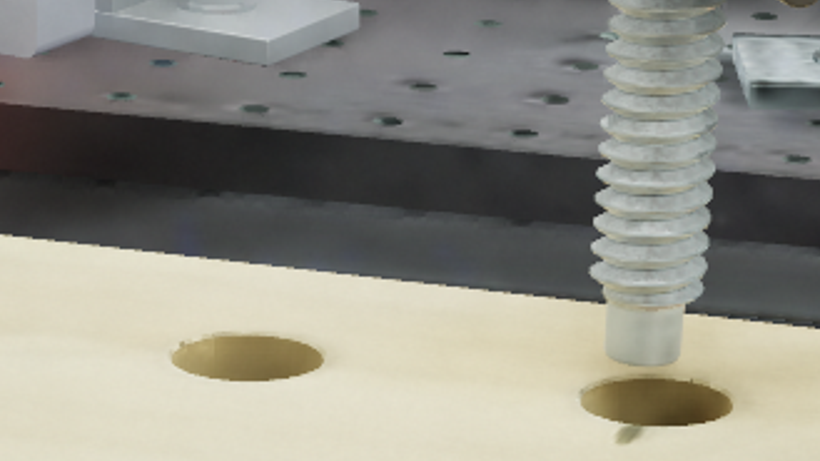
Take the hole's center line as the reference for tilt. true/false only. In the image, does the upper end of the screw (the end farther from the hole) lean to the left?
false
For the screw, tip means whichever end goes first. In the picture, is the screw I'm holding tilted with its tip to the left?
Yes
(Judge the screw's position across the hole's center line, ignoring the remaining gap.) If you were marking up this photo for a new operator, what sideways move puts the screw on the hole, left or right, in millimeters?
Right, 1.6 mm
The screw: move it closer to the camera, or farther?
Closer
